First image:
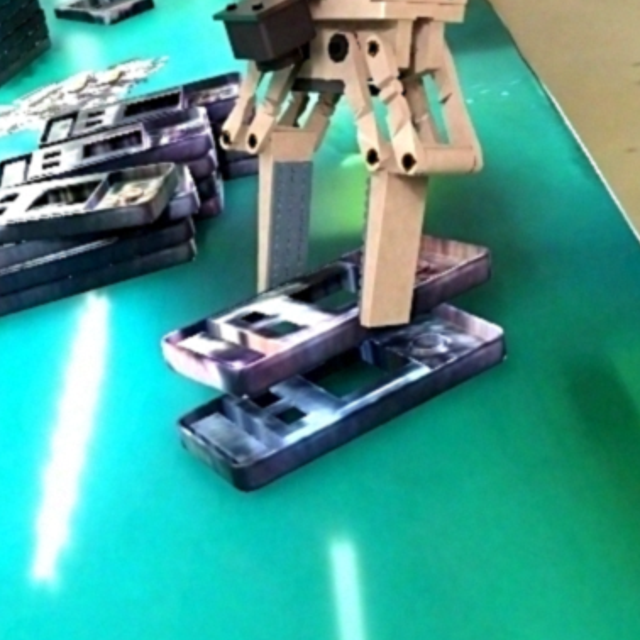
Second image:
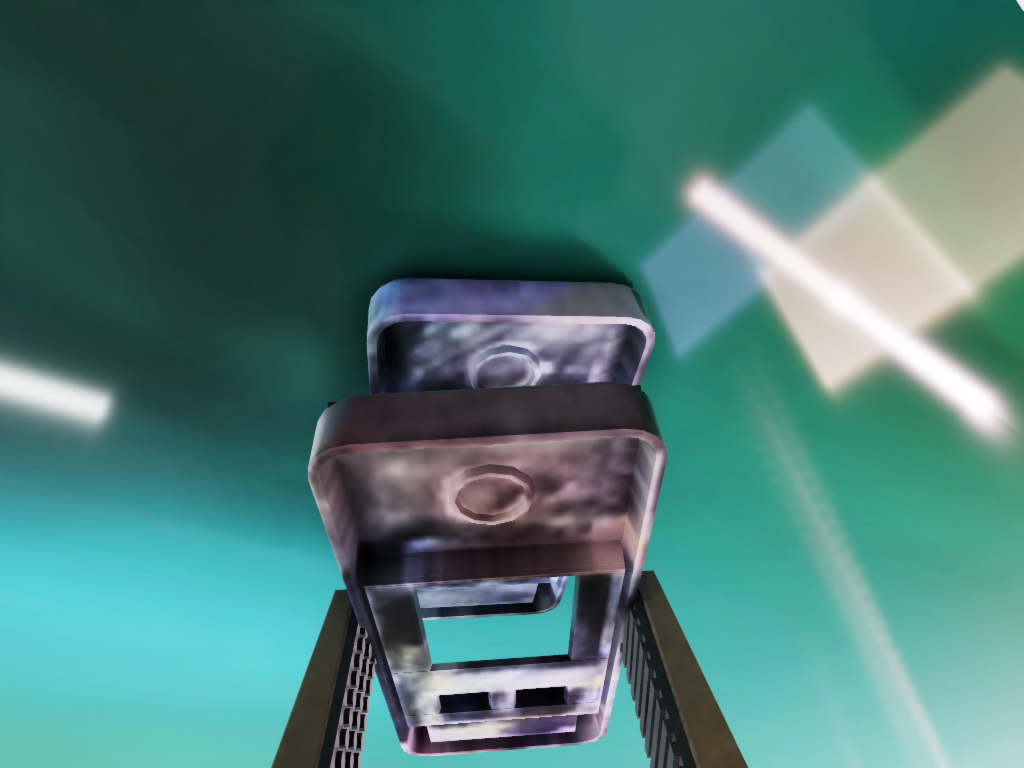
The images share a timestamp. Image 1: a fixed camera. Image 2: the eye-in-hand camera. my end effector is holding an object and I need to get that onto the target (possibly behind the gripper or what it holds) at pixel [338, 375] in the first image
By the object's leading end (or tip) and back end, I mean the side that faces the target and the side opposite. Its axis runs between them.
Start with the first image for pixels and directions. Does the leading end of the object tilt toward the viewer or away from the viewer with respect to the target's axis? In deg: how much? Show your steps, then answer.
Leading end at (331, 321)
10 mm back along its center line: (327, 298)
If it were straight, that would be at (326, 299)
The difference has a component of 0.8 px away from the viewer
At about 1.09 px/mm, that's 0.8 / 1.09 = 0.7 mm
Its back end leans asin(0.7 / 10) = 4° that way, so its leading end points toward the viewer
Answer: Toward, 4°
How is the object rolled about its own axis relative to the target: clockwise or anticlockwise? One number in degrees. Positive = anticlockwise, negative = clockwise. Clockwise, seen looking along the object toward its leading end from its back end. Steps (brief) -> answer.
Across its leading end, its midline runs from (200, 384) to (449, 265)
Matched to the target, that would run from (189, 378) to (462, 269)
So it's rolled about 7° anticlockwise
Answer: 7
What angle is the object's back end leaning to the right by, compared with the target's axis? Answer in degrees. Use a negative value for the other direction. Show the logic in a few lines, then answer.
Leading end at (331, 321)
10 mm back along its center line: (327, 298)
If it were straight, that would be at (326, 299)
The difference has a component of 1.0 px to the right
At about 2.57 px/mm, that's 1.0 / 2.57 = 0.4 mm
Its back end leans asin(0.4 / 10) = 2° that way, so its leading end points to the left
Answer: 2
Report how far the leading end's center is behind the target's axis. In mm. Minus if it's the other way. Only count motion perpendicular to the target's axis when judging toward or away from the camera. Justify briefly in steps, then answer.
The first image: leading end at (331, 321), target at (338, 375)
The second image: leading end at (496, 592), target at (489, 510)
Let g be the gap along the axis, d the offset away from the first image's camera, and s the offset to the right in the first image
s ≈ 2.1 mm
In the first image it looks 21.3 mm out along the axis: 0.88 g + 0.48 d = 21.3
In the second image it looks -0.1 mm across the axis (right is positive): -0.8 d + 0.59 s = -0.1
Solving: g = 23.3 mm, d = 1.7 mm
Answer: 1.7
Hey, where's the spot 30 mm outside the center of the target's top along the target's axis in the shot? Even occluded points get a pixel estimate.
(323, 310)
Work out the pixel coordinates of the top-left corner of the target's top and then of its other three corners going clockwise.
(167, 419), (424, 293), (512, 330), (236, 471)
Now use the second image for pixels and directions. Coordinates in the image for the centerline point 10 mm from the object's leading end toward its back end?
(498, 634)
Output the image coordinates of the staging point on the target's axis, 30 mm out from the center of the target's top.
(500, 625)
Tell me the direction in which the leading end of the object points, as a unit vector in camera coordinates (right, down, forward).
[-0.07, -0.68, 0.73]
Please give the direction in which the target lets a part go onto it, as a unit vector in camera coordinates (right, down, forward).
[-0.11, -0.73, 0.67]
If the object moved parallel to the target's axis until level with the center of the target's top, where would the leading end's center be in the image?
(488, 504)
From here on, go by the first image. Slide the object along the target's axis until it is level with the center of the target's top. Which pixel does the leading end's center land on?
(342, 372)
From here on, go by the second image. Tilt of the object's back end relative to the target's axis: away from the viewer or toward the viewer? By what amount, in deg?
Toward, 4°
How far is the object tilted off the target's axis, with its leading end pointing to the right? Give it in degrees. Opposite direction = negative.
2
